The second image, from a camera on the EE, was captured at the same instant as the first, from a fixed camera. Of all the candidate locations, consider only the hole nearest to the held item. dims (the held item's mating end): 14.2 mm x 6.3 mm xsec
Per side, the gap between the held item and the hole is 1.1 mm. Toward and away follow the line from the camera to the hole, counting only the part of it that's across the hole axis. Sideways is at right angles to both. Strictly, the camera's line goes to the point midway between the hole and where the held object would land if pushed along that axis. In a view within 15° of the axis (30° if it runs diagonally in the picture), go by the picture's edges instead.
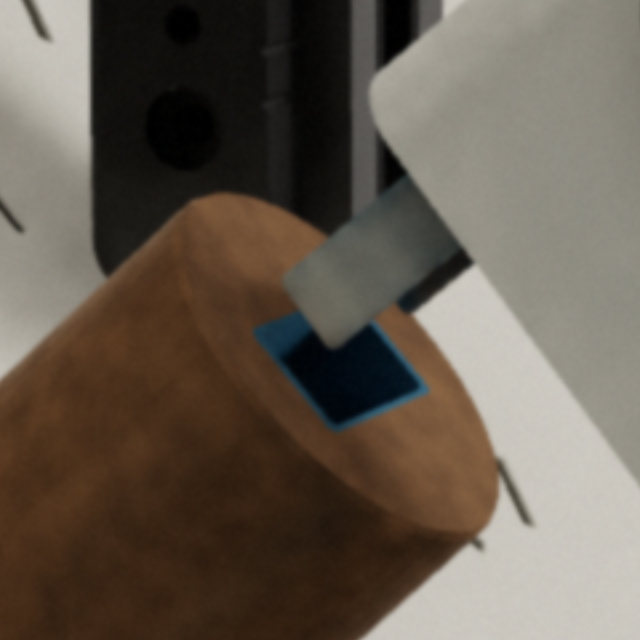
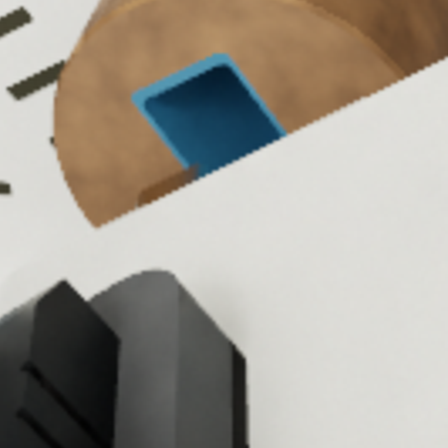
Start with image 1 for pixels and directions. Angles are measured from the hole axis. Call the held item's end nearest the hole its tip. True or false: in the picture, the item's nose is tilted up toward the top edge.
True
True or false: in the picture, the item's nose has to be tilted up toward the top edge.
False
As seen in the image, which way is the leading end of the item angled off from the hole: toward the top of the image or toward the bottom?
top
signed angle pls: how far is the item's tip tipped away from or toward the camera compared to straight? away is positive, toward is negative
+3.4°
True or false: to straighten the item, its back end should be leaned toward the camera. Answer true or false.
false
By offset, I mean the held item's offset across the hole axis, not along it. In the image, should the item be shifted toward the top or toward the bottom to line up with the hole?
Toward the bottom
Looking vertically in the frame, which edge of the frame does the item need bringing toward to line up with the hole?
The bottom edge
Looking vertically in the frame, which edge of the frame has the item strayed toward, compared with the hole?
The top edge
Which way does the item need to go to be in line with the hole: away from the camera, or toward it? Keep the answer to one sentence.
It needs to go away from the camera.
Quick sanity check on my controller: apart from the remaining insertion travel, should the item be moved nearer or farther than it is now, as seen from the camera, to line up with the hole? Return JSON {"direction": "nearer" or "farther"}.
{"direction": "farther"}
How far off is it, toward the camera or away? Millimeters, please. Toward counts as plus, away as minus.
+3 mm
